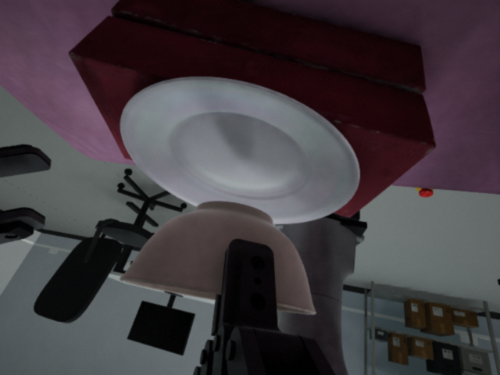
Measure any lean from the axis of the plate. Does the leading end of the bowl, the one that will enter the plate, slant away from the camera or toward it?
toward
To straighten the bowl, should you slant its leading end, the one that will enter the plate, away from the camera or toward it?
away
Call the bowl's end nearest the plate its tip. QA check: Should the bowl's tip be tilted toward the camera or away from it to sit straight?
The tip should be tilted 3.0° away from the camera.
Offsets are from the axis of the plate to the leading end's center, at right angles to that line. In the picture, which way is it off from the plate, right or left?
right
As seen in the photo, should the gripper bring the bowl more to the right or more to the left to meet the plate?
It should bring it more to the left.
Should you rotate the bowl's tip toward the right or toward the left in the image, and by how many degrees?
Toward the right, 4.3°
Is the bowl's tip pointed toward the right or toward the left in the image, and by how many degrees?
Toward the left, 4.3°
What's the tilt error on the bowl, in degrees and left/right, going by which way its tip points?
4.3° left
